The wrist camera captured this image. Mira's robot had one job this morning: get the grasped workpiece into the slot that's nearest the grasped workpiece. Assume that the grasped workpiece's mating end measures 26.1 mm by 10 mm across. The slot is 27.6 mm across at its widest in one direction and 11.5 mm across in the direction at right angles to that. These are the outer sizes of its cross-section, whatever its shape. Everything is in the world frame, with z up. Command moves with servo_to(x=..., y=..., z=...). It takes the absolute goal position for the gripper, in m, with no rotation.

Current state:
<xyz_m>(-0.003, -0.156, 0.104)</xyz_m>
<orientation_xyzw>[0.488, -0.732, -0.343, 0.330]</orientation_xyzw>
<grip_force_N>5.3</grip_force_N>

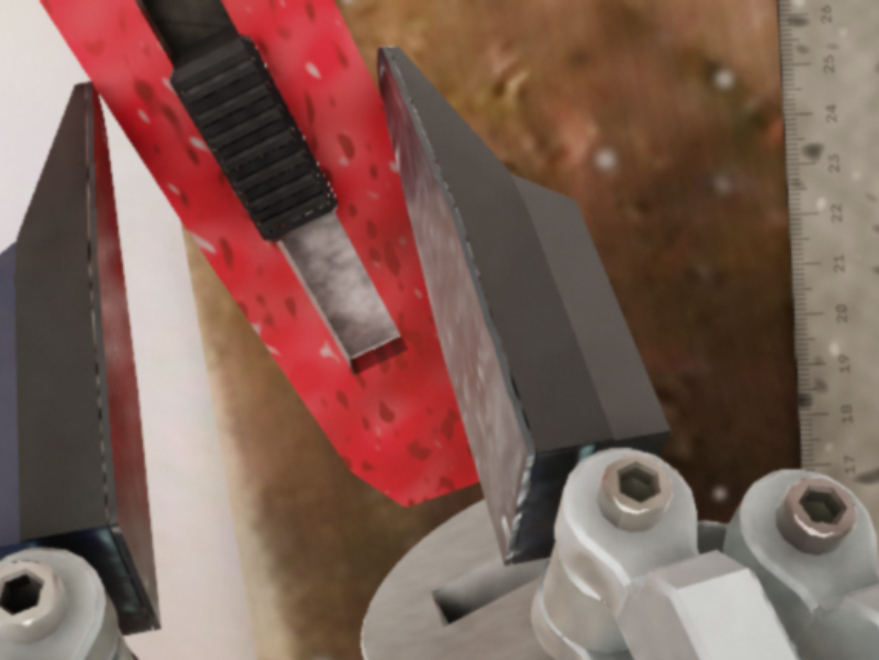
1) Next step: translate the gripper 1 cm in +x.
servo_to(x=0.007, y=-0.156, z=0.104)
